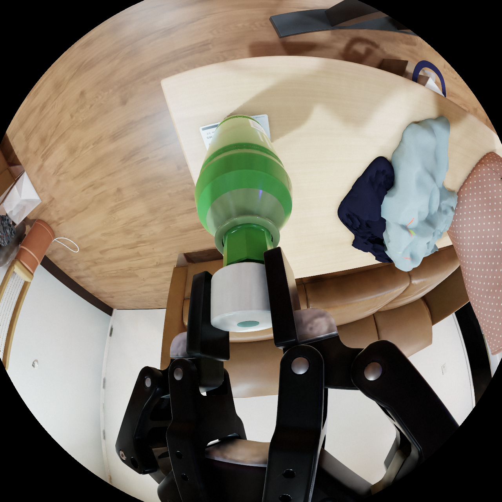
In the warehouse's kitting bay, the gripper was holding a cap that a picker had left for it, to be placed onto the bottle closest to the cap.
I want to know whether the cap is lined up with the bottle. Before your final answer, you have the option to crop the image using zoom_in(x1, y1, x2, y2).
zoom_in(200, 230, 310, 340)
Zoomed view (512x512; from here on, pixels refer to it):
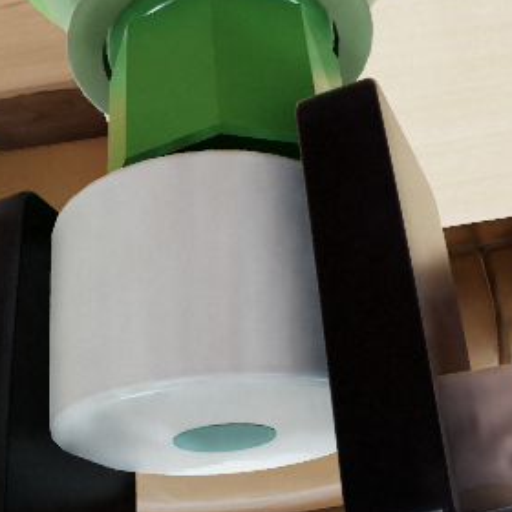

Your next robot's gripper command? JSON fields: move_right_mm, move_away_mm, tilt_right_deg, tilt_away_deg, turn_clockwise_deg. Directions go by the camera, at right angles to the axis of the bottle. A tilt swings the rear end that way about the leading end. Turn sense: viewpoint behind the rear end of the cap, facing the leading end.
{"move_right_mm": 2.7, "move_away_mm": -2.1, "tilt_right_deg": -1, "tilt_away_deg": -2, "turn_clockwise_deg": 0}
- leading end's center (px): (207, 233)
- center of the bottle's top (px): (233, 200)
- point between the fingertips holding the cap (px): (201, 198)
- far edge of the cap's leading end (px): (214, 297)
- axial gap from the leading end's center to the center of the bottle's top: 0.22 cm
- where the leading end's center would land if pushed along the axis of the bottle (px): (206, 213)
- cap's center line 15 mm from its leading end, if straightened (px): (216, 377)
